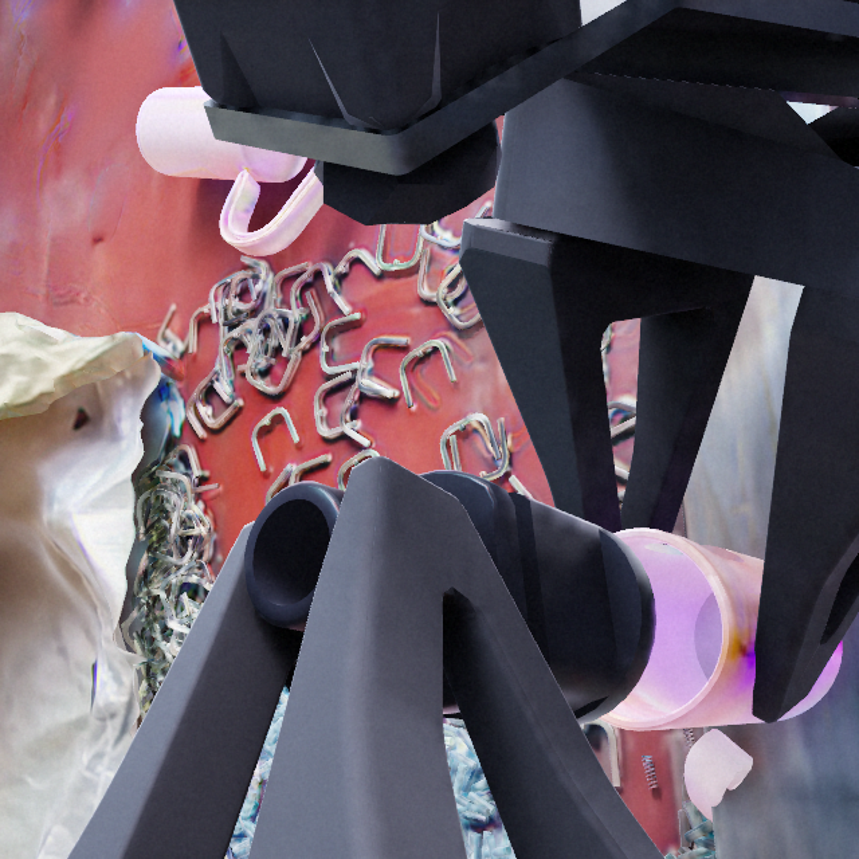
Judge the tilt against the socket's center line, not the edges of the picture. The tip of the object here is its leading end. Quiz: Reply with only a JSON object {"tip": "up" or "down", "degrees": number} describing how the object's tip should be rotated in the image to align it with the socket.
{"tip": "up", "degrees": 4}
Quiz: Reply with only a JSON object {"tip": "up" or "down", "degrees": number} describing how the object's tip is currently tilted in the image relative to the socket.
{"tip": "down", "degrees": 4}
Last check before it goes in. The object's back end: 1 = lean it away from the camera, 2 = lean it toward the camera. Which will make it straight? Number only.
2
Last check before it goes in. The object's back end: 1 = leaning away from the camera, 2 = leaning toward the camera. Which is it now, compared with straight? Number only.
1
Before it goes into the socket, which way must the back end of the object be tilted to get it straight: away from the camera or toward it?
The back end must be tilted 2° toward the camera.
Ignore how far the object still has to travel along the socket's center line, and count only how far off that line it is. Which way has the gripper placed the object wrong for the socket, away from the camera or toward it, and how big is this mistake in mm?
Toward the camera, 2.2 mm.
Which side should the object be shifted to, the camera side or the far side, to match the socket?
The far side, 2.2 mm.
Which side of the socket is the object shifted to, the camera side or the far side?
The camera side, 2.2 mm.
